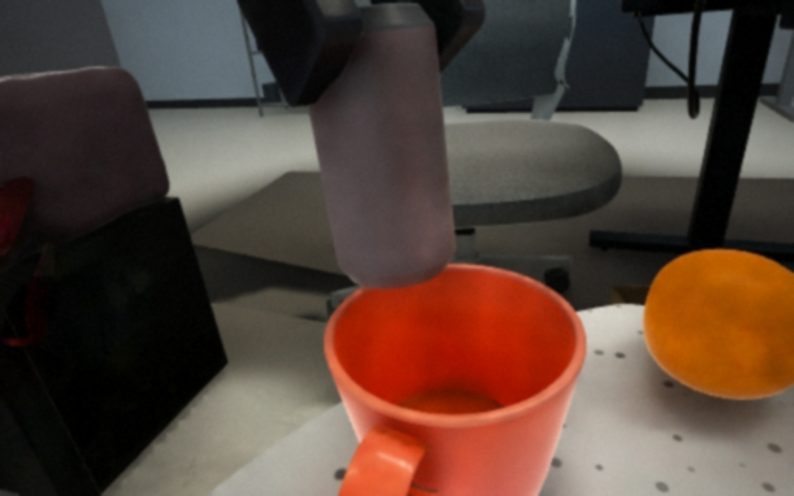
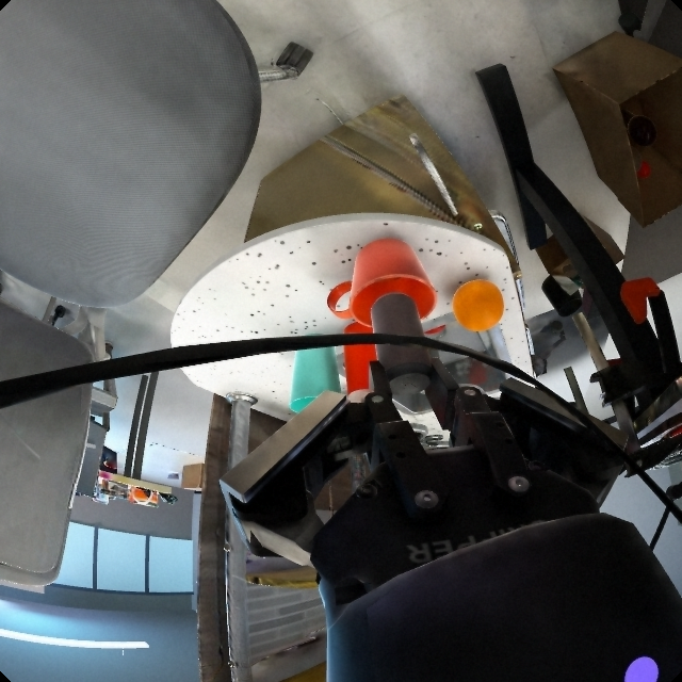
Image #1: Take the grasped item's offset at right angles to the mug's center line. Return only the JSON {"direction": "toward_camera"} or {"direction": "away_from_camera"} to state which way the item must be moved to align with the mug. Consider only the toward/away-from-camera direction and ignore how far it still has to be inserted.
{"direction": "toward_camera"}
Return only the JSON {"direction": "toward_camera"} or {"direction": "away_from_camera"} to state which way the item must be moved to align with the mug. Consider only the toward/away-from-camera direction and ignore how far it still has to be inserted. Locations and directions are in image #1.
{"direction": "toward_camera"}
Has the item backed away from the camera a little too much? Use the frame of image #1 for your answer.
Yes
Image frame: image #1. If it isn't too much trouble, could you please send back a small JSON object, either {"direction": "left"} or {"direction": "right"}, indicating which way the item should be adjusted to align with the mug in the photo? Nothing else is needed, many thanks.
{"direction": "right"}
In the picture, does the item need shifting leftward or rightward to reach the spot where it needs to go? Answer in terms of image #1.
It needs shifting rightward.
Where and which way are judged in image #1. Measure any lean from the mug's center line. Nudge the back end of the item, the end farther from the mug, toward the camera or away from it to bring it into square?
Toward the camera
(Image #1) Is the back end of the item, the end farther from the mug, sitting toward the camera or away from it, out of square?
Away from it
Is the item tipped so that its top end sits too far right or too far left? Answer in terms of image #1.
left
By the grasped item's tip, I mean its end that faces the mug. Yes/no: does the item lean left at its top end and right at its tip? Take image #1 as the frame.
yes
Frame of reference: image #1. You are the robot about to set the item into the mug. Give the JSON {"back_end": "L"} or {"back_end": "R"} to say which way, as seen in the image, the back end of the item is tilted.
{"back_end": "L"}
